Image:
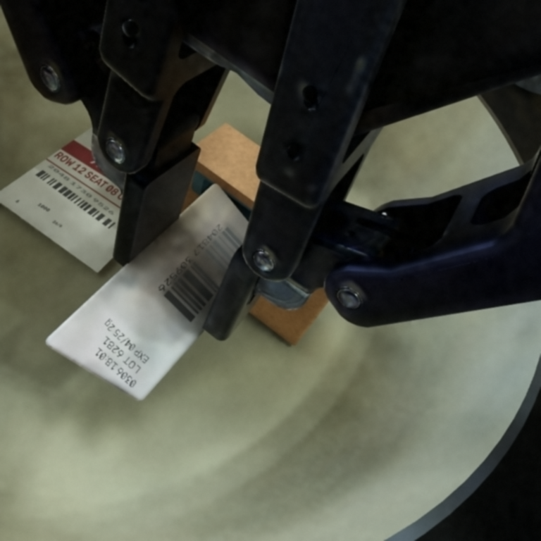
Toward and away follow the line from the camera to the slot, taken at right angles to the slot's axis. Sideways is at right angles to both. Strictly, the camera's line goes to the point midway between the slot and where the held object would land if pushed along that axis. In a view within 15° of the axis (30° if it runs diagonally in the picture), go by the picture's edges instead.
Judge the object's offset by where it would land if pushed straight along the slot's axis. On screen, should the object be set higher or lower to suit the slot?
higher
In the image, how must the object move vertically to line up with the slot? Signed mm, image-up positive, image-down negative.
+0.6 mm
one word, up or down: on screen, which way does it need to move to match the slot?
up
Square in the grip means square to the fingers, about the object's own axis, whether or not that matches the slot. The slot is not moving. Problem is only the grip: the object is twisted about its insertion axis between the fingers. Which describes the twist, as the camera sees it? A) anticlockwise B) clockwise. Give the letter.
B
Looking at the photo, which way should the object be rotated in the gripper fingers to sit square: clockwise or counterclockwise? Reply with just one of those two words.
counterclockwise
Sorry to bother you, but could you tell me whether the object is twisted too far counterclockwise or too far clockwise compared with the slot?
Clockwise
